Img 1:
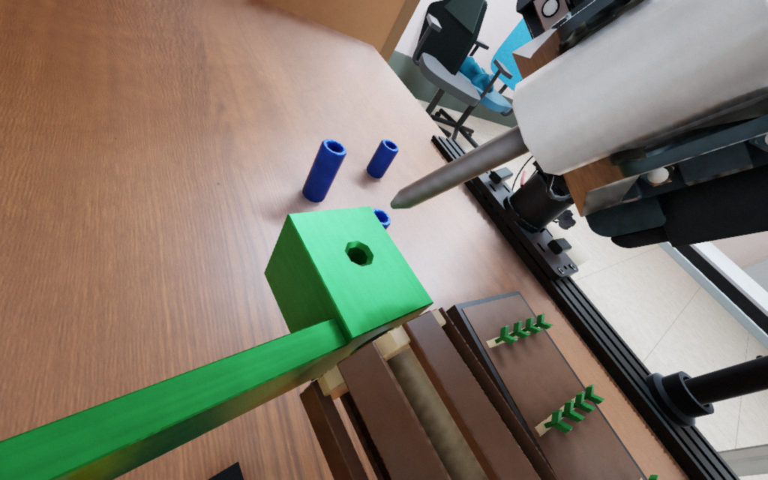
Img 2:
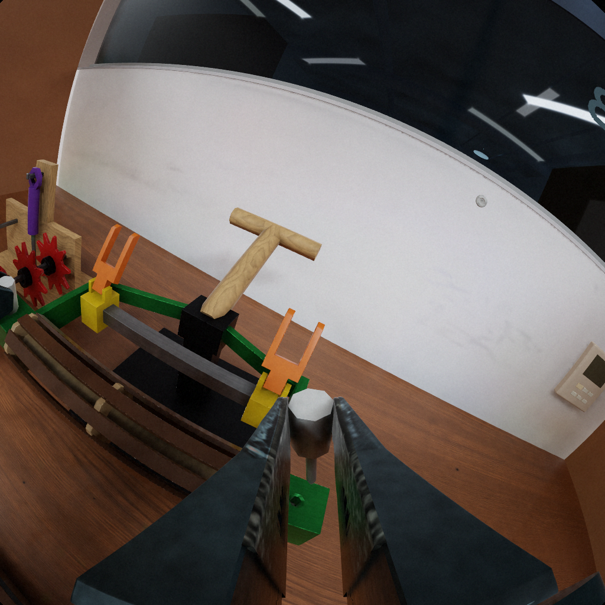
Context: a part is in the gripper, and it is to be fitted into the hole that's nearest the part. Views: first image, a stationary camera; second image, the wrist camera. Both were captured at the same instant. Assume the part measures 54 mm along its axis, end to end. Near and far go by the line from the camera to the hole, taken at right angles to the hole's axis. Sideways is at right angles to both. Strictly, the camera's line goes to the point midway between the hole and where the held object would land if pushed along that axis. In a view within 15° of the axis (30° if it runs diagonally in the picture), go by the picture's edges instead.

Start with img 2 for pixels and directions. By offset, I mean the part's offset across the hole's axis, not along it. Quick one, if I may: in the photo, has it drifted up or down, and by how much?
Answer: Up, 1.6 mm

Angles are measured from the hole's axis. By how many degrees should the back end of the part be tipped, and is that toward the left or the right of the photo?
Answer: 22.9°, toward the right.

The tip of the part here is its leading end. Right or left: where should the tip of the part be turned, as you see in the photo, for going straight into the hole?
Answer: left

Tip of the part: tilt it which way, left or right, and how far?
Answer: 22.9° to the left

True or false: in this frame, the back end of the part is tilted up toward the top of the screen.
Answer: True

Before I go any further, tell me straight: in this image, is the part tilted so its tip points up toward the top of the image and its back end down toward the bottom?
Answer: No

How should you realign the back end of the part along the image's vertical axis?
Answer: Tilt it down
